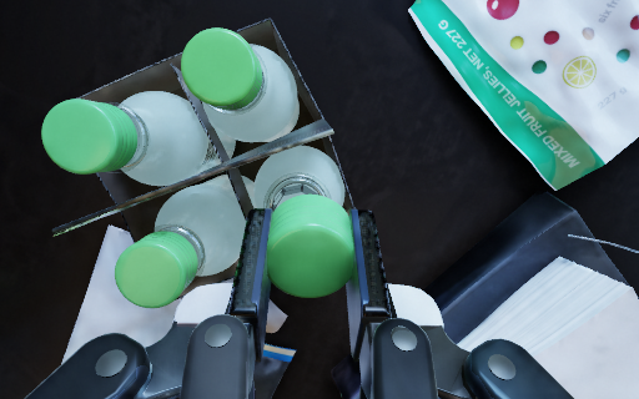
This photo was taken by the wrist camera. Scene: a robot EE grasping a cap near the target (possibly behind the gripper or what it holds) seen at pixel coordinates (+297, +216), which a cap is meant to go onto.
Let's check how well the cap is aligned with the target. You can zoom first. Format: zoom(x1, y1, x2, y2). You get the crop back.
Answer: zoom(250, 150, 380, 280)
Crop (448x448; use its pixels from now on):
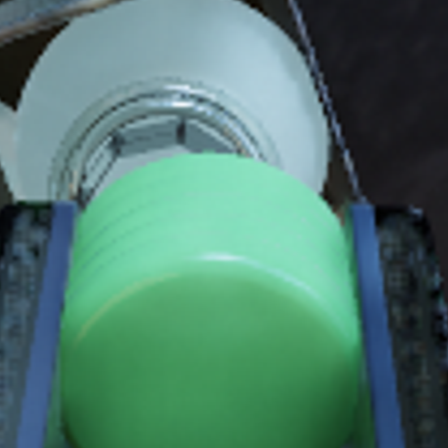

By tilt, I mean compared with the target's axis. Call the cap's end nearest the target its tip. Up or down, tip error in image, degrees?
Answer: Up 20°

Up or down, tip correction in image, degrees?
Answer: Down 20°

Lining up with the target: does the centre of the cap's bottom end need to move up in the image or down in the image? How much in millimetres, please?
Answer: Up, 0.2 mm

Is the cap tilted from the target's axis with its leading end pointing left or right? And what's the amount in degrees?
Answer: Right, 1°
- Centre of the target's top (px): (164, 227)
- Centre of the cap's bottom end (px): (208, 272)
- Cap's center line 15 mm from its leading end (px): (207, 374)
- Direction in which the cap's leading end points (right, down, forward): [-0.02, -0.48, 0.88]

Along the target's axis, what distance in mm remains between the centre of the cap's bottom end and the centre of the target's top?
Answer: Unclear when looking along the axis: about 9 to 24 mm. A look from the side would help.
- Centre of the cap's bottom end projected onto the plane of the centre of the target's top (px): (206, 228)
